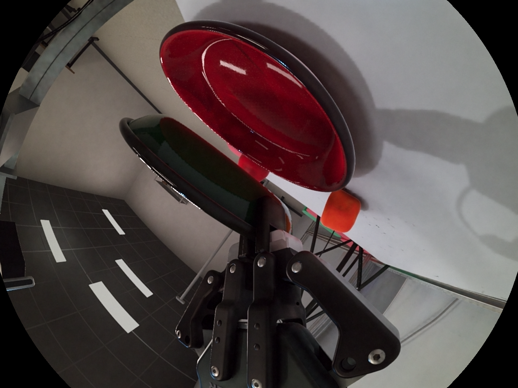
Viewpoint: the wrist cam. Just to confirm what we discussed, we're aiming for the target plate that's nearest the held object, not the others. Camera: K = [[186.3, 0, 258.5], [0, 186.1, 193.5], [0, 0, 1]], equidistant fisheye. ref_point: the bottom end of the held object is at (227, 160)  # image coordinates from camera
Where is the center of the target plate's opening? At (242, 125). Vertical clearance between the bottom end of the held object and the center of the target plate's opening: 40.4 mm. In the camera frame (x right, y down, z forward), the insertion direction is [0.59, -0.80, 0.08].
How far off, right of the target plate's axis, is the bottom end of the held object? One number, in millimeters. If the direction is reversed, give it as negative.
11.3

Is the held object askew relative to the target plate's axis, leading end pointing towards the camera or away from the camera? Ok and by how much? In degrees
5° towards
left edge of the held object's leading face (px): (169, 116)
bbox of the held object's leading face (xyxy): [166, 113, 288, 207]
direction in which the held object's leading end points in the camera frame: [0.61, -0.79, -0.01]
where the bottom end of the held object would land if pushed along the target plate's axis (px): (249, 132)
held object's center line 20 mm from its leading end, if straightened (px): (215, 175)
